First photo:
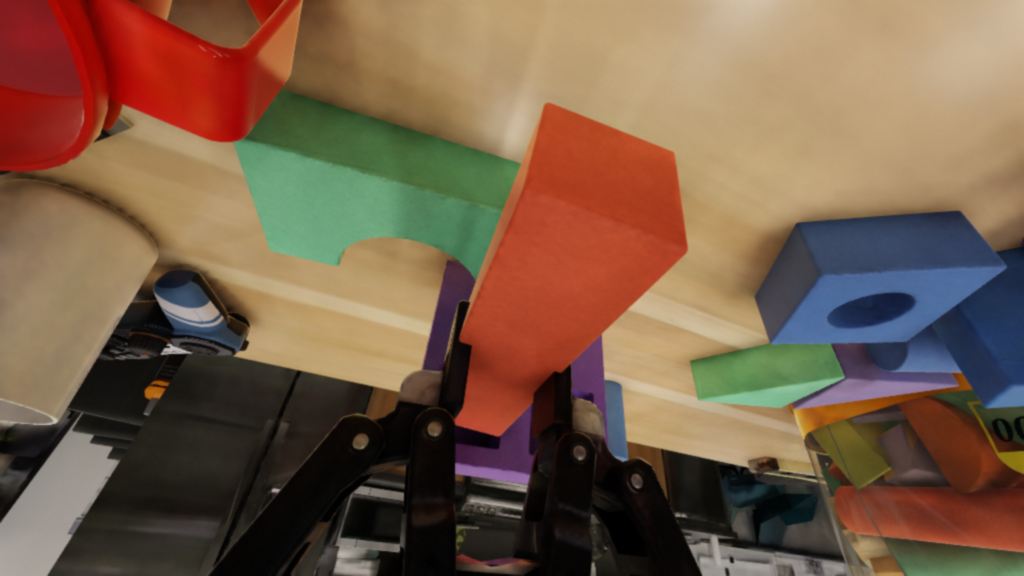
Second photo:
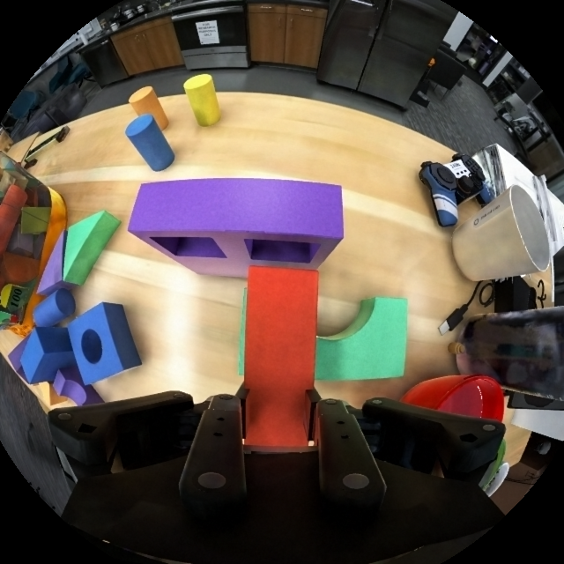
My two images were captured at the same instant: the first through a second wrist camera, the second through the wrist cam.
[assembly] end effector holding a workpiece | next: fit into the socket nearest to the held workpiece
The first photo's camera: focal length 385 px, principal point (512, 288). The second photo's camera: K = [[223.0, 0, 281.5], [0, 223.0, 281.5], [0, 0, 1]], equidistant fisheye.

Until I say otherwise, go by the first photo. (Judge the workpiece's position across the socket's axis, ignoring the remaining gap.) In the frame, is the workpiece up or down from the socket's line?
It's up from the line in the frame.

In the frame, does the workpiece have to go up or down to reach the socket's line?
It has to go down in the frame.

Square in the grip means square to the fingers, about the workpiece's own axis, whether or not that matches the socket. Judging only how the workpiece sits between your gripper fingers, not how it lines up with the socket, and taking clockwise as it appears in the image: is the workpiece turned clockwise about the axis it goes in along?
Yes

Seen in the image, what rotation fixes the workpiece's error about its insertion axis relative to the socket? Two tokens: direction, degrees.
anticlockwise 6

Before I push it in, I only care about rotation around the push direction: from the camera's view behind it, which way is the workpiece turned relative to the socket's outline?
Clockwise

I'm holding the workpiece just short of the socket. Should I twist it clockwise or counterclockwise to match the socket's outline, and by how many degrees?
Counterclockwise, 6 degrees.
